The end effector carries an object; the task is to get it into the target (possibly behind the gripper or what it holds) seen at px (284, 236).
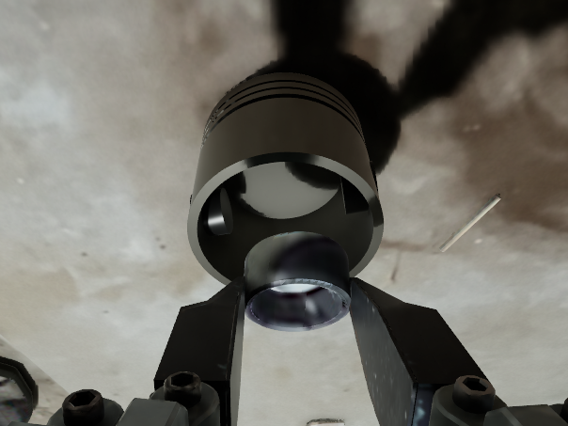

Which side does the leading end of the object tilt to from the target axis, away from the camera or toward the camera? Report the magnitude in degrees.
Toward, 11°
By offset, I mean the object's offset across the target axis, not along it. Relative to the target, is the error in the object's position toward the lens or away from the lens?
Toward the lens
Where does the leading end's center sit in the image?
(295, 261)
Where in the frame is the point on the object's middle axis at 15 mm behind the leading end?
(297, 307)
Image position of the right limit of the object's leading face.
(348, 259)
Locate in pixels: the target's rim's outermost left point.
(197, 240)
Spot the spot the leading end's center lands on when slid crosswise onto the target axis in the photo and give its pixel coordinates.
(285, 268)
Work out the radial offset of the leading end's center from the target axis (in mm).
4 mm
